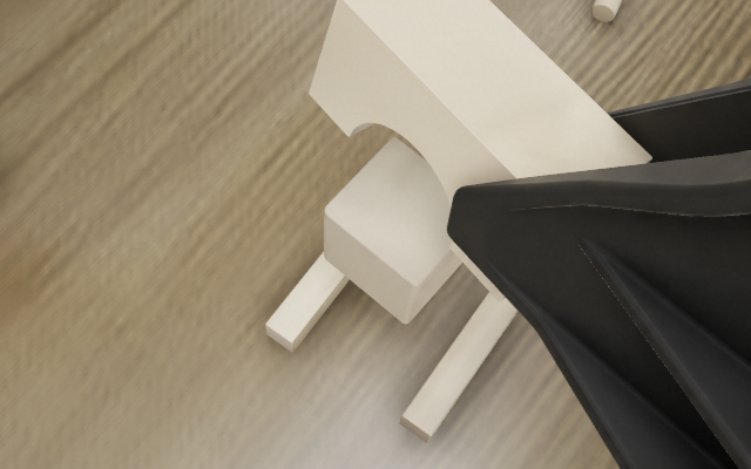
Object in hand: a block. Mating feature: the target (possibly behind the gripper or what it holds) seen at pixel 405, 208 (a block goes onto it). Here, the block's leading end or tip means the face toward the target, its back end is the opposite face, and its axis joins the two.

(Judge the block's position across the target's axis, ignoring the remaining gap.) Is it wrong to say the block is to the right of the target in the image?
No
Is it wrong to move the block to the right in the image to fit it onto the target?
Yes
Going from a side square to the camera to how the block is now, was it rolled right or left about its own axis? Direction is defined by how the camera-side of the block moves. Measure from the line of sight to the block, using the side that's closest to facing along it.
Left
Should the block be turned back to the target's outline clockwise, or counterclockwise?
counterclockwise
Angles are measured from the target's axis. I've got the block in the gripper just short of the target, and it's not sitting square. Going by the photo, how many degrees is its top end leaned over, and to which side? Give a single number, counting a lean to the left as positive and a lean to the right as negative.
-9°
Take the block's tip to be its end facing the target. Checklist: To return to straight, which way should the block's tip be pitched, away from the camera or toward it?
The tip should be pitched 12° away from the camera.
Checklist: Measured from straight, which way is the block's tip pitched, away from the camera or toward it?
The tip is pitched 12° toward the camera.
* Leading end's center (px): (446, 166)
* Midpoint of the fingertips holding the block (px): (503, 176)
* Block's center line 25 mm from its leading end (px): (487, 89)
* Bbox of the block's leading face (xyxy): [307, 49, 586, 303]
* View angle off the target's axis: 26°
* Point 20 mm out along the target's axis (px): (413, 170)
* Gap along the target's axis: 26.8 mm
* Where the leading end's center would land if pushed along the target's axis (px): (432, 218)
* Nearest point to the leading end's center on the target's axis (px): (416, 155)
